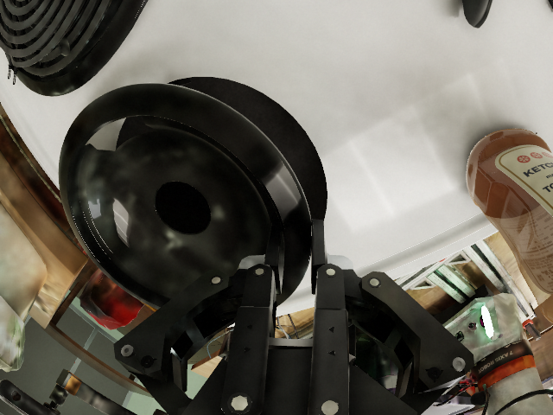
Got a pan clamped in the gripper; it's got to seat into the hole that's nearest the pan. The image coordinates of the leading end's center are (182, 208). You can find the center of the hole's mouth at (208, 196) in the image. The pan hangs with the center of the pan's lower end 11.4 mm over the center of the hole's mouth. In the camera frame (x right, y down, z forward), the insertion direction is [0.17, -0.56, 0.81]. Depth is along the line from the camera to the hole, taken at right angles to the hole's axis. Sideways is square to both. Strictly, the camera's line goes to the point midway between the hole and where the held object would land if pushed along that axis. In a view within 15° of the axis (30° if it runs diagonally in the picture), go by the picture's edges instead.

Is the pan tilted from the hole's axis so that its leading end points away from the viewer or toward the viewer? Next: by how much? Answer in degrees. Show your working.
Leading end at (182, 208)
30 mm back along its center line: (165, 231)
If it were straight, that would be at (163, 233)
The difference has a component of 1.9 px toward the viewer
At about 0.89 px/mm, that's 1.9 / 0.89 = 2.1 mm
Its tail end leans asin(2.1 / 30) = 4° that way, so its leading end points away from the viewer
Answer: away, 4°
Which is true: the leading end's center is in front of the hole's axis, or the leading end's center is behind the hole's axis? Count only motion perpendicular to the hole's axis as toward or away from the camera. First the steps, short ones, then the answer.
Leading end at (182, 208), hole at (208, 196)
Gap along the axis ≈ 11.4 mm
Pushed straight in, it lands at (188, 200)
Its miss has a component of 15.1 px away from the viewer
Scale that way ≈ 0.95 px/mm
Offset = 15.1 / 0.95 = 15.9 mm
Answer: behind
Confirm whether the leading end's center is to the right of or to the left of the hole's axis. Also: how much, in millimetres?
left, 10.3 mm
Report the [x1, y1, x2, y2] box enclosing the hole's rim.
[116, 76, 327, 275]
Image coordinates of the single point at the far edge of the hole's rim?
(167, 250)
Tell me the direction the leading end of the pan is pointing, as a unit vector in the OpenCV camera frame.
[0.10, -0.53, 0.84]
